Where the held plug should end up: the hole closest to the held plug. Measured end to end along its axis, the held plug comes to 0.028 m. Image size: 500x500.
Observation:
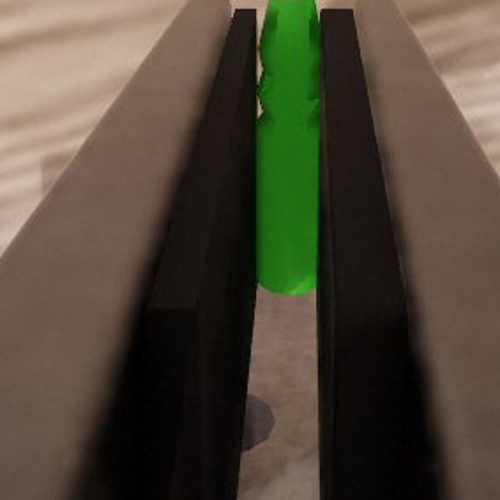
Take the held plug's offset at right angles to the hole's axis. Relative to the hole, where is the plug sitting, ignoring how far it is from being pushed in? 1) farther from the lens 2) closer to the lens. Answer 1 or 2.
1
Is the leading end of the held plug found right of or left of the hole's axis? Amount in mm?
Right, 6.1 mm
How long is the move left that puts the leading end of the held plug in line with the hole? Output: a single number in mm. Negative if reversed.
+6.1
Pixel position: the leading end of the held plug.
[290, 276]
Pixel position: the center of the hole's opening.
[225, 421]
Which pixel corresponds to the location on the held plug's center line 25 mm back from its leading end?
[291, 27]
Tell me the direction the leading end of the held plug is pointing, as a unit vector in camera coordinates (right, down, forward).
[-0.01, 0.96, 0.28]
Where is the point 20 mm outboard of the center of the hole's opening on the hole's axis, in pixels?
[223, 225]
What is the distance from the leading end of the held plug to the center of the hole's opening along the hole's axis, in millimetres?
11.5 mm
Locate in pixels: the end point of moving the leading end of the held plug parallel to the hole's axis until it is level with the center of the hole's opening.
[289, 380]
